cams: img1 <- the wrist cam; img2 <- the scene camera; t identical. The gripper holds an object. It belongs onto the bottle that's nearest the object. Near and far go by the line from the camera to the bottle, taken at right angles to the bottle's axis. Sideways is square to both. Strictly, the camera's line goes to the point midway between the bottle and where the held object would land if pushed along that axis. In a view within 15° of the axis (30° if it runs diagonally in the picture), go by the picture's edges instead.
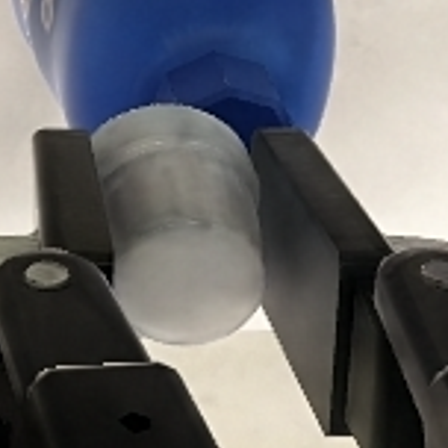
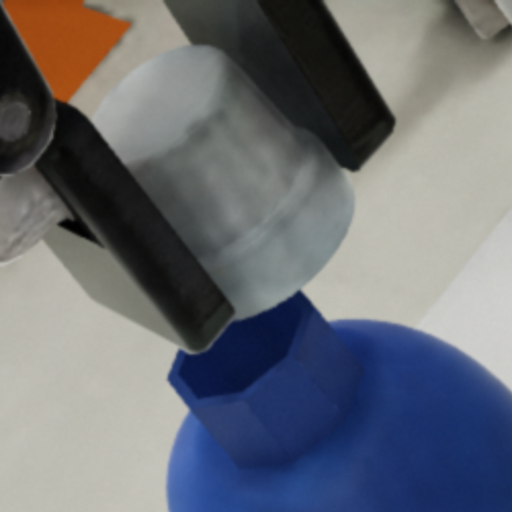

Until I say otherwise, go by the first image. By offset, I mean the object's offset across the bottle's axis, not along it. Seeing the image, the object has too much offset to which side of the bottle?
The left
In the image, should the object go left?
No
